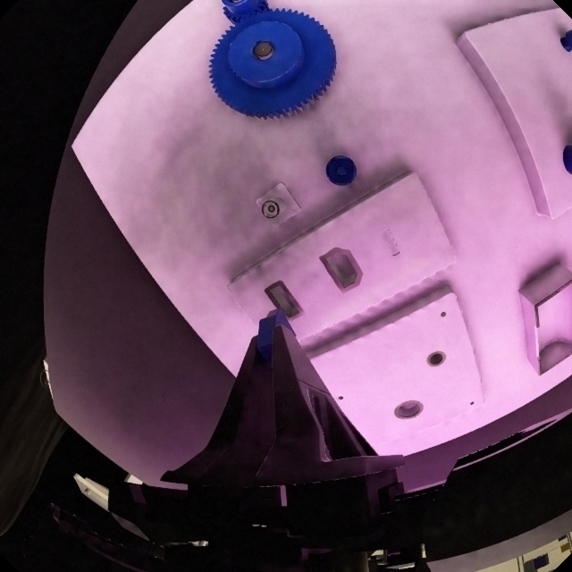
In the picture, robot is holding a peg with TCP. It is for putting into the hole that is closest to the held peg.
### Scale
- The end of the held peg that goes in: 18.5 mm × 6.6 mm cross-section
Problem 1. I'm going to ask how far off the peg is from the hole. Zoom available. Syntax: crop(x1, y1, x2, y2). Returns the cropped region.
crop(220, 250, 330, 360)
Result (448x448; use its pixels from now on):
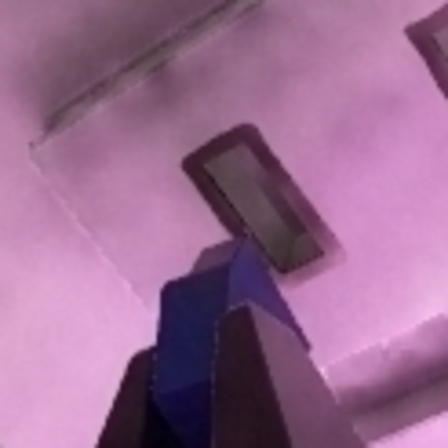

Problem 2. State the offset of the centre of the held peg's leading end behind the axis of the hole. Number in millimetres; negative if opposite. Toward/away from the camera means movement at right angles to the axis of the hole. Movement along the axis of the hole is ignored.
6.3

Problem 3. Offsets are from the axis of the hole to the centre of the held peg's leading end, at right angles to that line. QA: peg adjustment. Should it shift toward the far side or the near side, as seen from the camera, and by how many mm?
Near side, 6.3 mm

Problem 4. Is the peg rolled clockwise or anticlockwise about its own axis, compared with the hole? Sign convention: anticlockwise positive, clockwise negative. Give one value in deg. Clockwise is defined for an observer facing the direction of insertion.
-7

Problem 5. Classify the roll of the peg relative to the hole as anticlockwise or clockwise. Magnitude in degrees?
clockwise, 7°

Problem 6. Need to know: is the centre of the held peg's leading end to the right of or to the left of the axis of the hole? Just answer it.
right

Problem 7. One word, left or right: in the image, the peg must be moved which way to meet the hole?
left

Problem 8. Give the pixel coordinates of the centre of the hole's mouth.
(263, 210)

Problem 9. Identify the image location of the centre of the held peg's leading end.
(257, 299)

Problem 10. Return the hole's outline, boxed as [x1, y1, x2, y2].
[200, 140, 326, 276]

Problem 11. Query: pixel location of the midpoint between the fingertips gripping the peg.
(212, 347)

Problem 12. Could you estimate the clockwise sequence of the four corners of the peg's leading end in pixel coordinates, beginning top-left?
(202, 248), (246, 232), (312, 347), (268, 361)

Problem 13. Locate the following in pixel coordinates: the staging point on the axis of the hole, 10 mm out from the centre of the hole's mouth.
(247, 247)

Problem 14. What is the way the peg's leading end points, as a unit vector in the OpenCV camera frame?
[0.20, -0.40, 0.89]

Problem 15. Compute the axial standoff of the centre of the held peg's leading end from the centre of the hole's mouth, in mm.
10.6 mm

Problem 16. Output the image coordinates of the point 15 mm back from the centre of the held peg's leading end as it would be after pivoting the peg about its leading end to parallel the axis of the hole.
(231, 366)

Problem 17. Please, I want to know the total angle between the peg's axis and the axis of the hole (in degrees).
1°
